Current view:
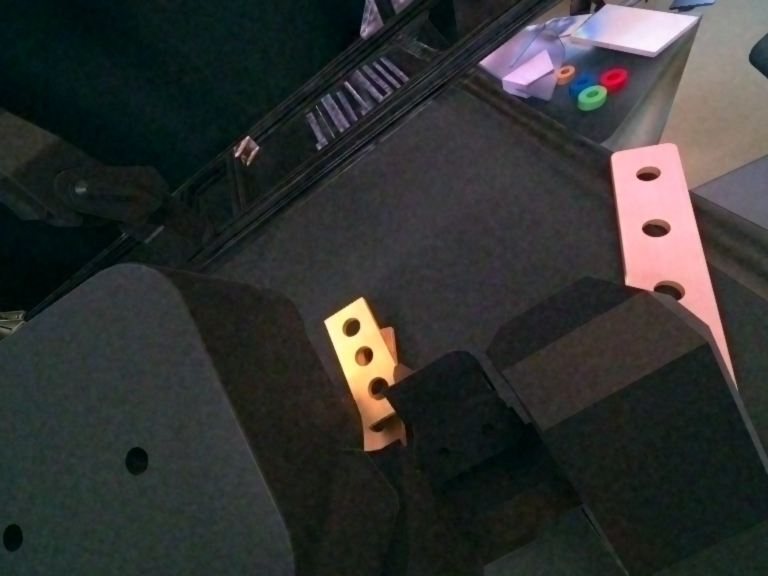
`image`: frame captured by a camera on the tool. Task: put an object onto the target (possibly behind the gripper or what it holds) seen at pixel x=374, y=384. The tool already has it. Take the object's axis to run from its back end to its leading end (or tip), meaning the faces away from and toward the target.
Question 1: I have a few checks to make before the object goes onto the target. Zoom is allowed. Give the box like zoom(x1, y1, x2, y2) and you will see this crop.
zoom(150, 130, 480, 460)
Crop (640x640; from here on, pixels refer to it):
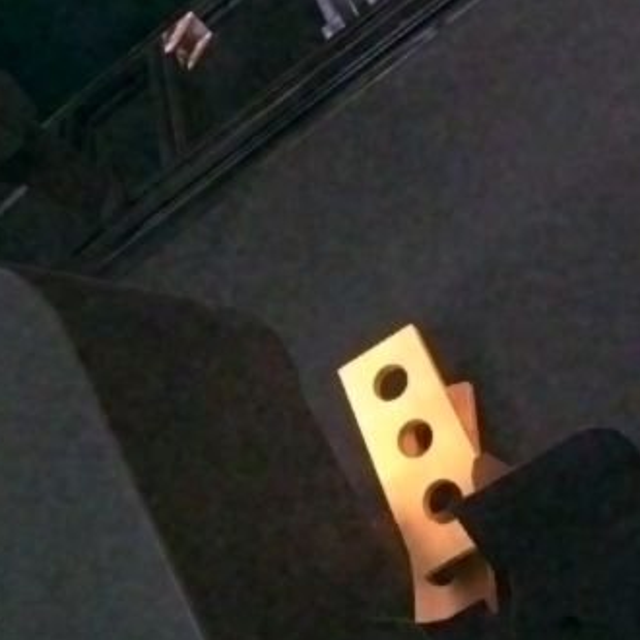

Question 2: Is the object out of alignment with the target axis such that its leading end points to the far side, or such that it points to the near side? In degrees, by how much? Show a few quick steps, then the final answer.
Leading end at (420, 442)
10 mm back along its center line: (406, 434)
If it were straight, that would be at (404, 433)
The difference has a component of 3.1 px to the near side
At about 2.84 px/mm, that's 3.1 / 2.84 = 1.1 mm
Its back end leans asin(1.1 / 10) = 6° that way, so its leading end points to the far side
=> Far side, 6°

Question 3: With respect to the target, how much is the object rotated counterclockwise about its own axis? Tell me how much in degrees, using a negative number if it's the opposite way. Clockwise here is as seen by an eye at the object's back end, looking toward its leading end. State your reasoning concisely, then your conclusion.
Across its leading end, its midline runs from (380, 466) to (461, 417)
Matched to the target, that would run from (377, 451) to (465, 432)
So it's rolled about 19° counterclockwise
=> 19

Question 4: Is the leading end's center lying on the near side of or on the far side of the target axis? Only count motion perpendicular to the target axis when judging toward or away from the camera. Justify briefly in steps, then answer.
Leading end at (420, 442), target at (436, 494)
Gap along the axis ≈ 15.3 mm
Pushed straight on, it lands at (443, 454)
Its miss has a component of 9.6 px to the far side
Scale that way ≈ 2.72 px/mm
Offset = 9.6 / 2.72 = 3.5 mm
=> Far side

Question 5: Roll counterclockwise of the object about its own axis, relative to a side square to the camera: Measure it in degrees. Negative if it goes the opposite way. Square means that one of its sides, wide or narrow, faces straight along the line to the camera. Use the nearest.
-34

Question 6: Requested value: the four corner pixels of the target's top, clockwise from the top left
(391, 400), (467, 379), (493, 614), (399, 626)

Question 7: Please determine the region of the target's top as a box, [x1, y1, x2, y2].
[391, 379, 493, 626]

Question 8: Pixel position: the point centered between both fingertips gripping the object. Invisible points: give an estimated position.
(436, 504)

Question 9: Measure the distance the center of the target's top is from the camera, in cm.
19.5 cm

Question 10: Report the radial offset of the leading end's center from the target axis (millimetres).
12.6 mm
